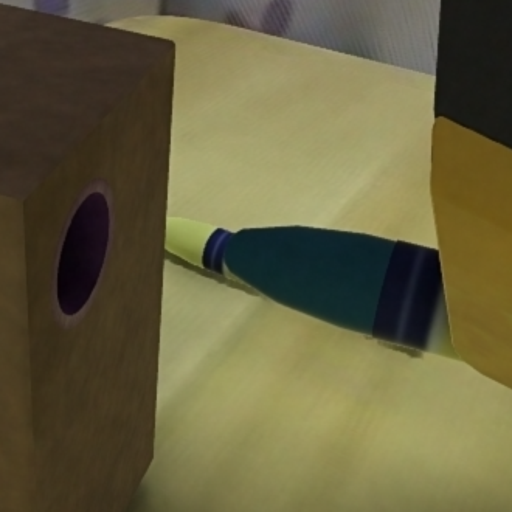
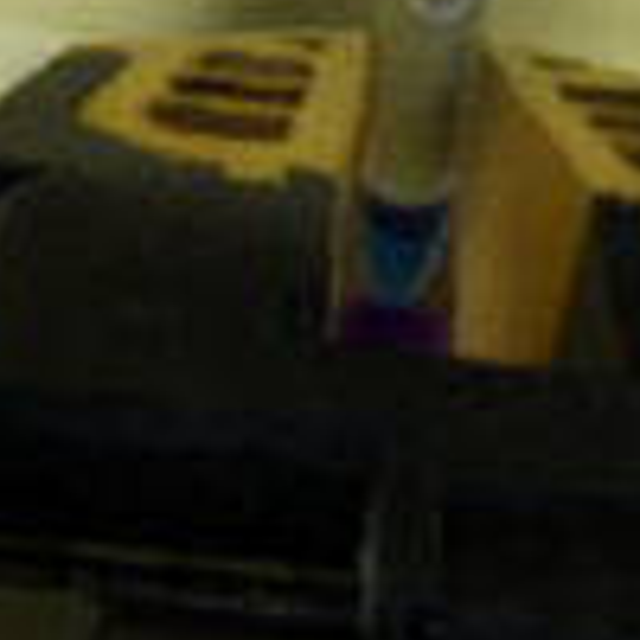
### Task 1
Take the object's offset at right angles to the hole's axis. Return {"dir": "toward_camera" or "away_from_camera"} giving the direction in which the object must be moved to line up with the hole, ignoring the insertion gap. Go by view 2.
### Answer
{"dir": "away_from_camera"}
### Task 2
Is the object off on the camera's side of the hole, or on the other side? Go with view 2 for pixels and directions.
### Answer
the camera's side
